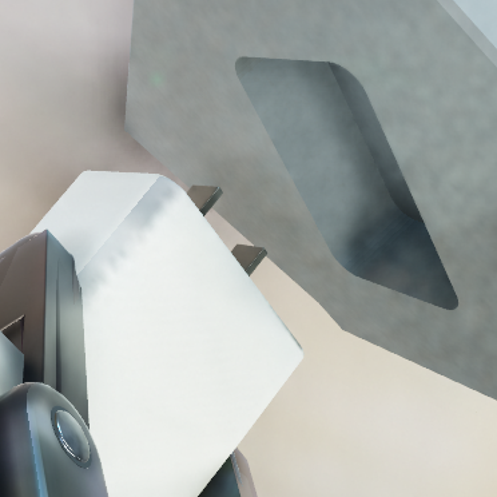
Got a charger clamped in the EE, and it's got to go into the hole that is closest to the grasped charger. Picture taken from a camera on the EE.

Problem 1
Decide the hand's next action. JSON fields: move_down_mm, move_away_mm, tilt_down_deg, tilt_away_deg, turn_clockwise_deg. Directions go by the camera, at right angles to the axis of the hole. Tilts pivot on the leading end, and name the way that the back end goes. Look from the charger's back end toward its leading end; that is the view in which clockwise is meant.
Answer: {"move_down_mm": 7.0, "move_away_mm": -16.1, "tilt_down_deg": -9, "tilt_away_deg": 5, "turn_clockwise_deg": 1}
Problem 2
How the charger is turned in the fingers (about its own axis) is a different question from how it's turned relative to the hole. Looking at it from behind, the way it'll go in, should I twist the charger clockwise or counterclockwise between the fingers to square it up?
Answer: counterclockwise
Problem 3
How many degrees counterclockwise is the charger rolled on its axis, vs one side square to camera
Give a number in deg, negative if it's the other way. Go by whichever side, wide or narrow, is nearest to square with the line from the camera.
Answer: -35
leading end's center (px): (231, 218)
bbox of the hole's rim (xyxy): [225, 54, 466, 317]
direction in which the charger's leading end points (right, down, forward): [0.62, -0.76, 0.18]
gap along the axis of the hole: 8.5 mm
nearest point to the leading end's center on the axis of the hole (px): (297, 228)
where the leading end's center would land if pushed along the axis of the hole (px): (273, 180)
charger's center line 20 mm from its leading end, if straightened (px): (130, 308)
